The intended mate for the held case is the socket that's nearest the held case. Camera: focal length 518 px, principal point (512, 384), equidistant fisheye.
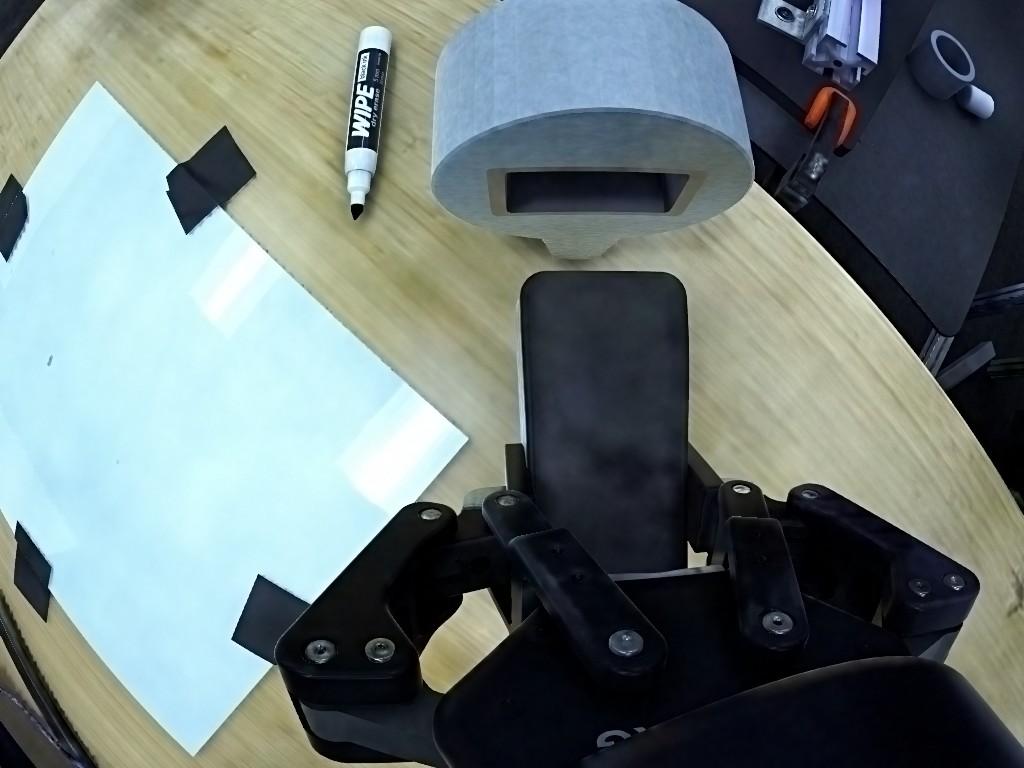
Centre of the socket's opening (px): (594, 193)
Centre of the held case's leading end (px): (597, 278)
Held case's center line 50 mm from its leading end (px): (602, 434)
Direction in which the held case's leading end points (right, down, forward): [-0.01, -1.00, 0.07]
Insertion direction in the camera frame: [-0.02, -1.00, 0.03]
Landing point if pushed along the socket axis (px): (593, 200)
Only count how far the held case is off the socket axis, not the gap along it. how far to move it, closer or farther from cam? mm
closer, 6.1 mm
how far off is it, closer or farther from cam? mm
farther, 6.1 mm
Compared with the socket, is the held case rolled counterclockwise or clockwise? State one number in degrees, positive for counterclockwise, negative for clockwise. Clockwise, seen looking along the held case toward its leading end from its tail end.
-3.2
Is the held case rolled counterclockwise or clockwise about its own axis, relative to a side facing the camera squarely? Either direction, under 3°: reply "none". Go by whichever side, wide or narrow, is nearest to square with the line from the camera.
Clockwise
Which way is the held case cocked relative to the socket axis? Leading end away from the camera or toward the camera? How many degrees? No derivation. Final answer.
Away, 1.9°
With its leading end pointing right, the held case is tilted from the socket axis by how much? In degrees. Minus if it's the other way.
-0.1
